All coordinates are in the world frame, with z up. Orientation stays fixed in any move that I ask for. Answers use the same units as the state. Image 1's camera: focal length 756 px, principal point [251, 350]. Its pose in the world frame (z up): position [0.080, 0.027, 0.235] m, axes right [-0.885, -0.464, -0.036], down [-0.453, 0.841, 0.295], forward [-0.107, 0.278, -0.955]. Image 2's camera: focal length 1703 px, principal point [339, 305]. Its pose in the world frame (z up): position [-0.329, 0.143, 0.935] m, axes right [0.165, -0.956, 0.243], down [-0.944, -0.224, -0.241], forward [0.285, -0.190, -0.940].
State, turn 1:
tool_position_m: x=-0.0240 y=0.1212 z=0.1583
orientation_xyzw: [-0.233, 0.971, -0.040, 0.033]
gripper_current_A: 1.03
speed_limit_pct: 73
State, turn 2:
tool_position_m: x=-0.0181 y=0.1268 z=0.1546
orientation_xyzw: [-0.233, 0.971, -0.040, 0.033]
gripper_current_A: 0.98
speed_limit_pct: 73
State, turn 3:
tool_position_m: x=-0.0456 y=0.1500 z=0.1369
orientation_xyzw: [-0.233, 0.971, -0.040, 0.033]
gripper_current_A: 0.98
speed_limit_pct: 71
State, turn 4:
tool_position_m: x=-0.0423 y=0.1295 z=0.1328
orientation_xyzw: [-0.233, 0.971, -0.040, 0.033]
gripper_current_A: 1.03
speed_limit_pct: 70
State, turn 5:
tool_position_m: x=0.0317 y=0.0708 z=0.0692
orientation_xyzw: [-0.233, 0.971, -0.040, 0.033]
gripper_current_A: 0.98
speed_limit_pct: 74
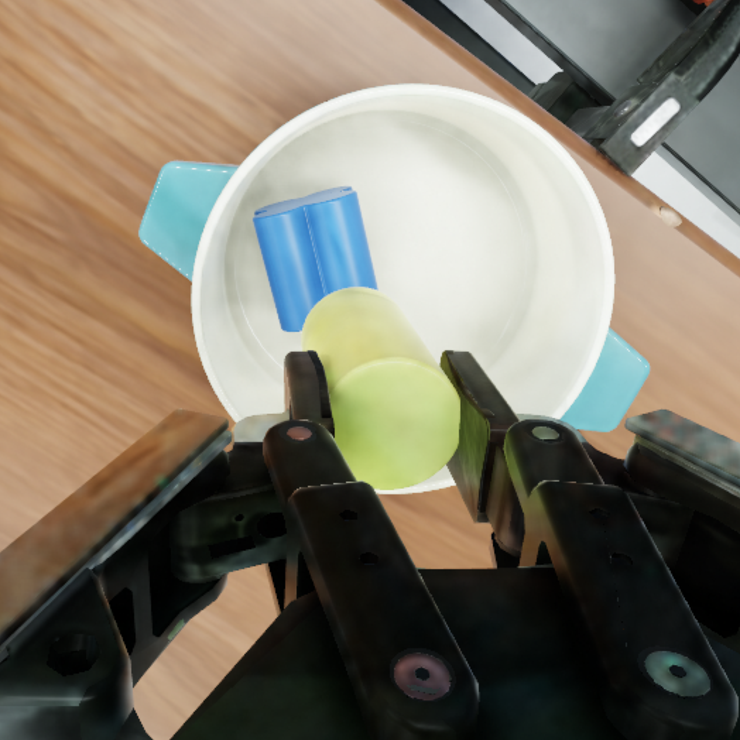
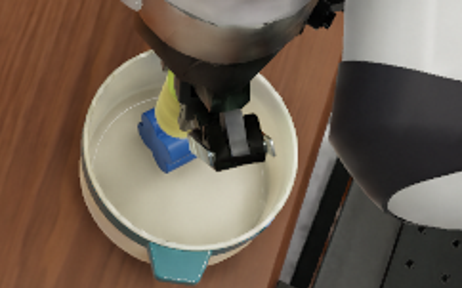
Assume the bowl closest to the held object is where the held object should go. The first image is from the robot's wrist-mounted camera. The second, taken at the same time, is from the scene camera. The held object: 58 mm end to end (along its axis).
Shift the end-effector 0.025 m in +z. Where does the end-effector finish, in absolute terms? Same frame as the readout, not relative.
x=0.0317 y=0.0708 z=0.0942
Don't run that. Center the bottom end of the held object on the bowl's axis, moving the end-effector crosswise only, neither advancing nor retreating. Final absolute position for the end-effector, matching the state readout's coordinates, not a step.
x=0.0209 y=0.0593 z=0.0692
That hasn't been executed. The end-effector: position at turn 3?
x=-0.0456 y=0.1500 z=0.1369
